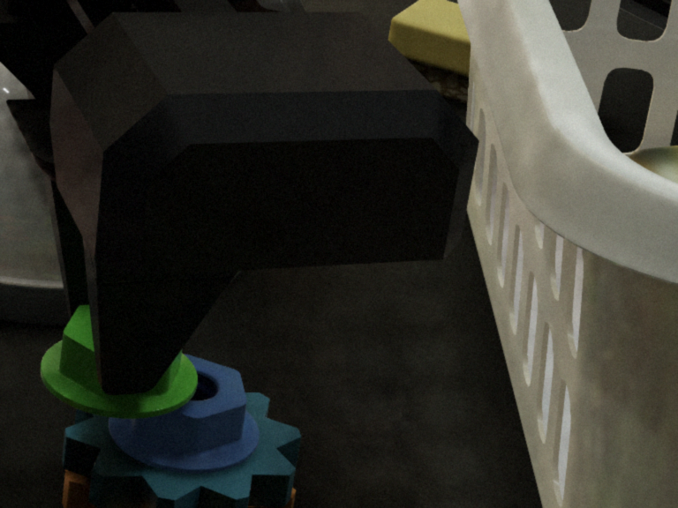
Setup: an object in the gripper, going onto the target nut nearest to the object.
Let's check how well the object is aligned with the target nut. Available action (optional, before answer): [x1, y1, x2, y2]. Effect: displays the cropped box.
[0, 98, 410, 508]
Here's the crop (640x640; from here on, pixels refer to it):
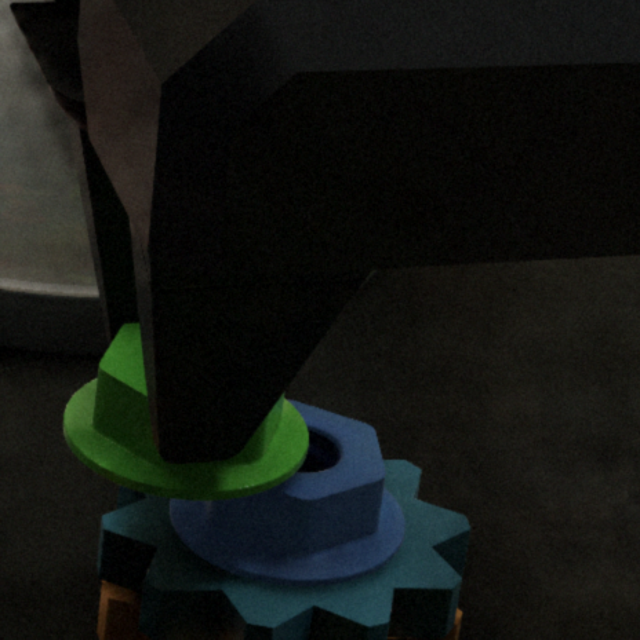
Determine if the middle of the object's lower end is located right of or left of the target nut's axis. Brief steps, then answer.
Bottom at (185, 437), target nut at (296, 447)
Gap along the axis ≈ 2.7 mm
Pushed straight on, it lands at (184, 453)
Its miss has a component of 110.9 px left
Scale that way ≈ 7.14 px/mm
Offset = 110.9 / 7.14 = 15.5 mm
Final answer: left
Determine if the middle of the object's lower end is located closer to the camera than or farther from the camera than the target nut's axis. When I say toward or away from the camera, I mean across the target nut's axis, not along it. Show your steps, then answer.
Bottom at (185, 437), target nut at (296, 447)
Gap along the axis ≈ 2.7 mm
Pushed straight on, it lands at (184, 453)
Its miss has a component of 19.1 px closer to the camera
Scale that way ≈ 3.71 px/mm
Offset = 19.1 / 3.71 = 5.1 mm
Final answer: closer
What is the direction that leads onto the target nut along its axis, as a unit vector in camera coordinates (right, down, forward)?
[-0.15, 0.88, 0.45]
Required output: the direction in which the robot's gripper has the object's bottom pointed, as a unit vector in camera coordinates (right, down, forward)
[-0.16, 0.88, 0.44]
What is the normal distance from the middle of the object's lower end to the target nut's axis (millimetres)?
16.4 mm
